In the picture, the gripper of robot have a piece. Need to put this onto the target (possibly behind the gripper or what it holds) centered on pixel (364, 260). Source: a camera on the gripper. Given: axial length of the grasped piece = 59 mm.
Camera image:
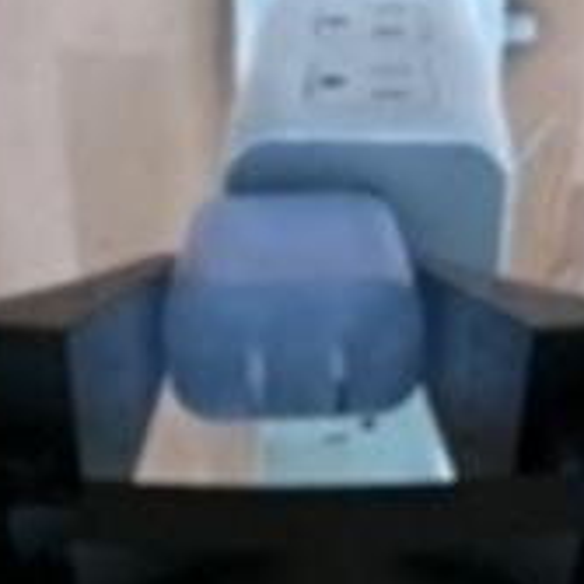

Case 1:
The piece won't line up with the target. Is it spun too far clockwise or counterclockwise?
It's spun 2° too far counterclockwise.
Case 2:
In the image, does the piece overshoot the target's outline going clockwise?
No.
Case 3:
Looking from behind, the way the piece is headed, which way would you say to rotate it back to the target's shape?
Clockwise.
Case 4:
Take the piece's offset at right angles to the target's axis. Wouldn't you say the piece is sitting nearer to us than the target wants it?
Yes
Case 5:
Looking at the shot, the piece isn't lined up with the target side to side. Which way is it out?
Left
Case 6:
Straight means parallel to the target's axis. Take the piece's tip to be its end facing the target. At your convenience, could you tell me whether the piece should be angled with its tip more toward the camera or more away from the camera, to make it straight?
Toward
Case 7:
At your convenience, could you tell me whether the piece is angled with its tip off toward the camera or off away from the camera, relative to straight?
Away
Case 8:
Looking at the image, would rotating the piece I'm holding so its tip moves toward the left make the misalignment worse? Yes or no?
Yes
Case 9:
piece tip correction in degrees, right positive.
5
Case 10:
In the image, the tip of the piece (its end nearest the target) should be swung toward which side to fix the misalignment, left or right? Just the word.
right
